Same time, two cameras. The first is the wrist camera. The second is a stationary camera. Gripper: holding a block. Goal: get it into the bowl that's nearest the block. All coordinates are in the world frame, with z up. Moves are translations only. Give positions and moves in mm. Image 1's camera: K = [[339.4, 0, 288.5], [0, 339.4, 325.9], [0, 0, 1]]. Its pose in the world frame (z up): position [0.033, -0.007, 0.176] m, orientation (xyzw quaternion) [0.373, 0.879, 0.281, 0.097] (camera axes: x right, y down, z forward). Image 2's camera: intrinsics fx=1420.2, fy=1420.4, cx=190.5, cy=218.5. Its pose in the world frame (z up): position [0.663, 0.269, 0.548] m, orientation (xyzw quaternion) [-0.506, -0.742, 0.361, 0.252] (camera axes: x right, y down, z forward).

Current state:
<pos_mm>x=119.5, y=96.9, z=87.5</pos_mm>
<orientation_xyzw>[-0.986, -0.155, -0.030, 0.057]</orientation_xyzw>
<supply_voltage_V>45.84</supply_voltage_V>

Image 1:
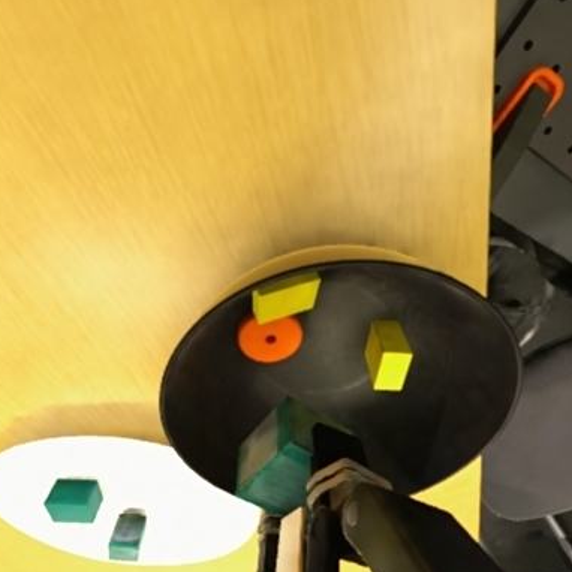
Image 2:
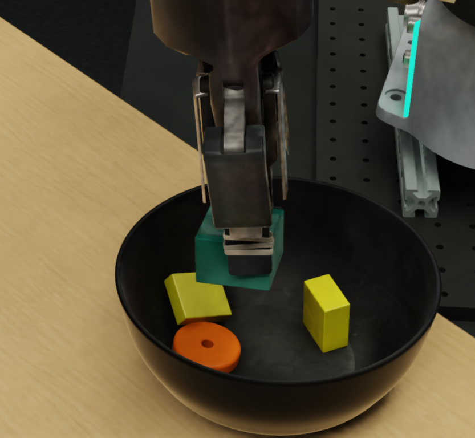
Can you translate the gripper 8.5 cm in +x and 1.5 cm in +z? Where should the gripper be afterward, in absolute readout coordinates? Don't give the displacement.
x=204.5, y=96.9, z=102.5
